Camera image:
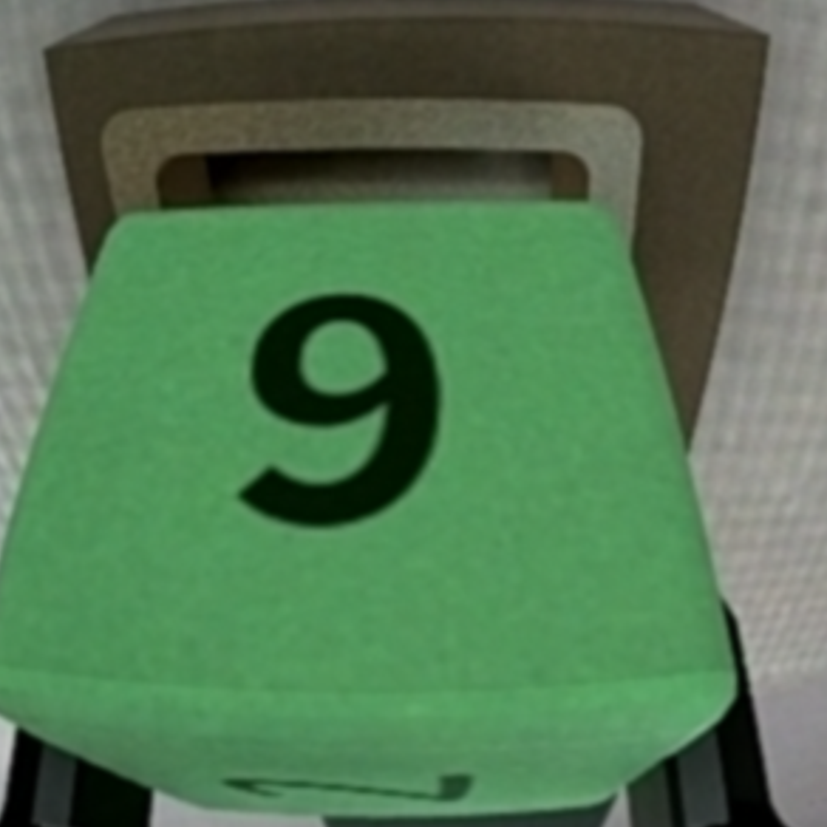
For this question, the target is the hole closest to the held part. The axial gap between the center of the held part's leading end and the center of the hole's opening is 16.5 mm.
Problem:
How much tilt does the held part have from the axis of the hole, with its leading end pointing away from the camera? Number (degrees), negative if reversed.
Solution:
-16

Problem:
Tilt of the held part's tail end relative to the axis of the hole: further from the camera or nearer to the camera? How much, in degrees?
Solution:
Further, 16°

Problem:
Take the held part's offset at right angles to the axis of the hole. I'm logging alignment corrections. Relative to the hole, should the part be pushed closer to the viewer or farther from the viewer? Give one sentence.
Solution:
It should be pushed farther from the viewer.

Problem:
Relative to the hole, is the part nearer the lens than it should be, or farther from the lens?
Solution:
Nearer

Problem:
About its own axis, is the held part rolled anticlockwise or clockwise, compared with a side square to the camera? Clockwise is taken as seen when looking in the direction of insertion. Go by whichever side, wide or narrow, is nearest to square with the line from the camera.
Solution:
Anticlockwise

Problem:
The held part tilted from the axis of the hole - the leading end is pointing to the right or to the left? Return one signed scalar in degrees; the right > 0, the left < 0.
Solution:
-1

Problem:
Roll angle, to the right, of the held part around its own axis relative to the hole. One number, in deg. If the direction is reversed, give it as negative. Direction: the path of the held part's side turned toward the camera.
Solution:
-1
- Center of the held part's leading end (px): (378, 357)
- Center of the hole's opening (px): (380, 333)
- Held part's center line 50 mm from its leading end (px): (373, 641)
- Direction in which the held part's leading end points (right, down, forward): [-0.02, -0.76, 0.65]
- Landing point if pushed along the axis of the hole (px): (379, 308)
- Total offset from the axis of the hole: 5.5 mm
